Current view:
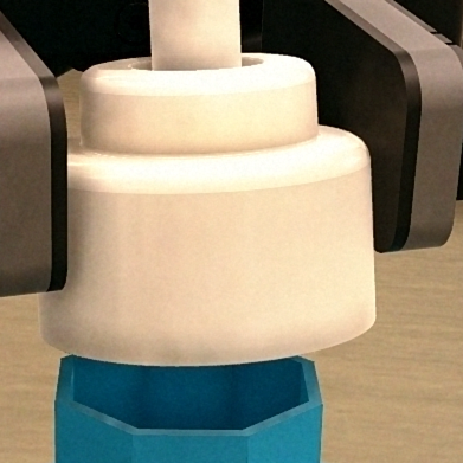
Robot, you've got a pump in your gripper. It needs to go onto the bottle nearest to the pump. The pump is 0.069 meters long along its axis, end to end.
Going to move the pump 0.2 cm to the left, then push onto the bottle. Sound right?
No. Tilt the pump's rear end 4 degrees to the right and 7 degrees nearer to the camera, pivoting on its leading end. Then make that move, and slide it straight on.
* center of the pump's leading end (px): [208, 320]
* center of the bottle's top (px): [188, 379]
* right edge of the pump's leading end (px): [375, 313]
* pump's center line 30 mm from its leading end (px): [195, 34]
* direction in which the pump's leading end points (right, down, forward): [0.03, 0.97, 0.26]
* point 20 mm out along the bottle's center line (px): [193, 201]
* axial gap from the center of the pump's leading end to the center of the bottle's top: 0.7 cm
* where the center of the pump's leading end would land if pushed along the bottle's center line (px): [206, 380]
